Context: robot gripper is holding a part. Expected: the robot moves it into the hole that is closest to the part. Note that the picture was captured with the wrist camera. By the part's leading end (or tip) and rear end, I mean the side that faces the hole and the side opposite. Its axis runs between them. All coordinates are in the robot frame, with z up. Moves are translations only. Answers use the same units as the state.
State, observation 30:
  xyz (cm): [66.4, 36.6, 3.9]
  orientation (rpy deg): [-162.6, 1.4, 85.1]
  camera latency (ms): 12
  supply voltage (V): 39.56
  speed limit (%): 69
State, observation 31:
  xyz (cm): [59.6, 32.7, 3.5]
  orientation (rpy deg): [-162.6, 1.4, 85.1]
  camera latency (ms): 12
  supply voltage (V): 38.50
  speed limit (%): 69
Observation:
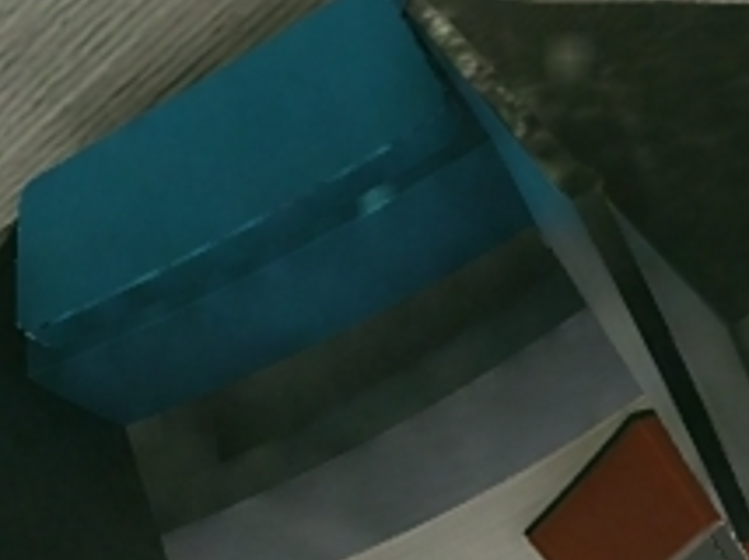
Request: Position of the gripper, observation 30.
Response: [66.4, 36.6, 3.9]
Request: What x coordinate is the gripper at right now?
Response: 59.6 cm
